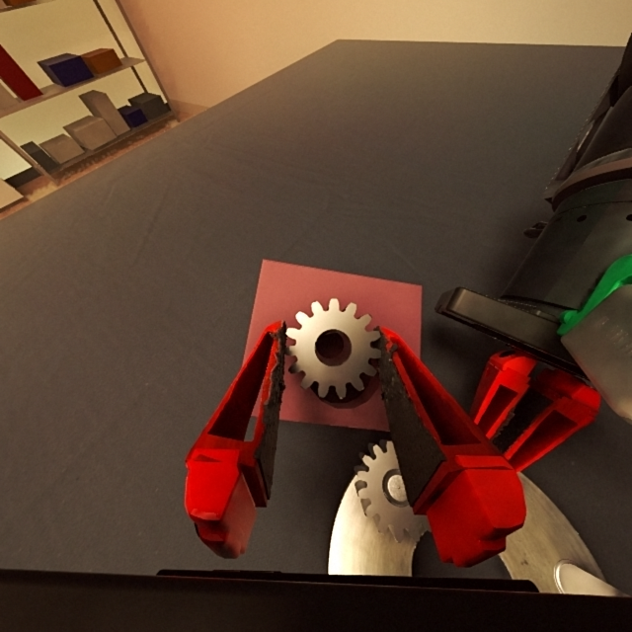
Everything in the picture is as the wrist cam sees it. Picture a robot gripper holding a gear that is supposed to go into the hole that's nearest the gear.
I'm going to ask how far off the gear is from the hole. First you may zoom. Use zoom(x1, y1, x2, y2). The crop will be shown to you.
zoom(240, 290, 480, 530)
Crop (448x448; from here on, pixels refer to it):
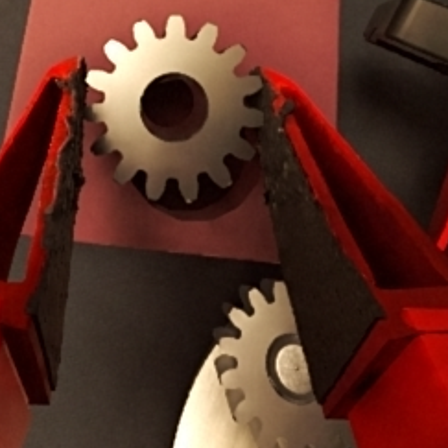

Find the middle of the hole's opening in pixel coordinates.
(195,144)

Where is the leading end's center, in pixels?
(167,100)

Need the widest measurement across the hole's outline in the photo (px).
149 px

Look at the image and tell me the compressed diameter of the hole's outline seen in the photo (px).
140 px

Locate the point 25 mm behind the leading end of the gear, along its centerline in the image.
(173,107)

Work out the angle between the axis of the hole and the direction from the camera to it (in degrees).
13.9°

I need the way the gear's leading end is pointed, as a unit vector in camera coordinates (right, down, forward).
[0.01, 0.08, 1.00]

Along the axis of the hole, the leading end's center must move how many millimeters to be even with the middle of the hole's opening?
Hard to tell from nearly end-on: probably 5 to 19 mm. A look from the side would settle it.

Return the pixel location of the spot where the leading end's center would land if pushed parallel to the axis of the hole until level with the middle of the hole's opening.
(163,102)

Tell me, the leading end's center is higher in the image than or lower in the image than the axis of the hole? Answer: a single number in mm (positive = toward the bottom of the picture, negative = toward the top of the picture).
-12.6

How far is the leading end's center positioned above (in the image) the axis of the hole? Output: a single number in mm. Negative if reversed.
12.6

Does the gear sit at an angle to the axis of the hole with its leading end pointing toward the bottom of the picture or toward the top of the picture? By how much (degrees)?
Up, 7.1°

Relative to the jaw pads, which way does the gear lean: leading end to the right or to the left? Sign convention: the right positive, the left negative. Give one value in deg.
0.2

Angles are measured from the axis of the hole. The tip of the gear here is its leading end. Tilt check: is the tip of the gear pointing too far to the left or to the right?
right

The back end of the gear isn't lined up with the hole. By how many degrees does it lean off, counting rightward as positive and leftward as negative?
-6.7°
